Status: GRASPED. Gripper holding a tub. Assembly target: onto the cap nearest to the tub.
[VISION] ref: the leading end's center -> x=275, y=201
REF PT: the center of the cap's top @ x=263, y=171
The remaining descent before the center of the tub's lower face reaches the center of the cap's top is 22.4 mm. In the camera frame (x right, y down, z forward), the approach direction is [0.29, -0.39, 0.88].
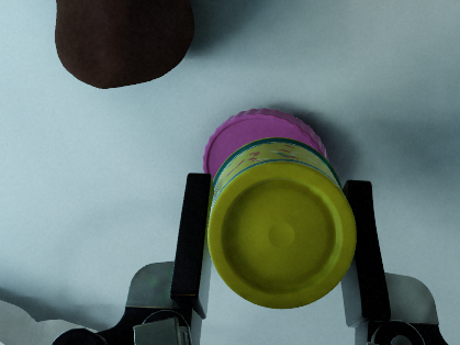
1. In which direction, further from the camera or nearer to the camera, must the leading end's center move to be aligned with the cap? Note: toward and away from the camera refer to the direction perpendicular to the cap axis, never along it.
Further
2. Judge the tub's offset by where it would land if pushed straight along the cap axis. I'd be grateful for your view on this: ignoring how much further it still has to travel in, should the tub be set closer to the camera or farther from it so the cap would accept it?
farther
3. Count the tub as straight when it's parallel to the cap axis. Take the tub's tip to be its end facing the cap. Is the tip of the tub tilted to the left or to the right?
The tip is tilted to the left.
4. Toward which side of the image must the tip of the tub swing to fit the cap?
Right
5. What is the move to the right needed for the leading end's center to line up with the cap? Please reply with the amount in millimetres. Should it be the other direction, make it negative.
-8.8
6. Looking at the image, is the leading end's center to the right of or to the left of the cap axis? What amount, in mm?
8.8 mm right
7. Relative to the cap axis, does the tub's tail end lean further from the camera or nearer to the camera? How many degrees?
27° nearer
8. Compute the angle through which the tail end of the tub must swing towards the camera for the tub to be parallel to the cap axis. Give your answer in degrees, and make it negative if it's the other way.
-27
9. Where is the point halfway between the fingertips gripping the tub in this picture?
x=278, y=186
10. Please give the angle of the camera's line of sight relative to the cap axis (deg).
33
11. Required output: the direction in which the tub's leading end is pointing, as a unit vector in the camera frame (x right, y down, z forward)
[0.05, 0.00, 1.00]
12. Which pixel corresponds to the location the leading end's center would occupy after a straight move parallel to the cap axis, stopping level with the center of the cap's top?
x=287, y=171
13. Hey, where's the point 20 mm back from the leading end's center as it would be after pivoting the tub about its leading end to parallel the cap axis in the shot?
x=261, y=236
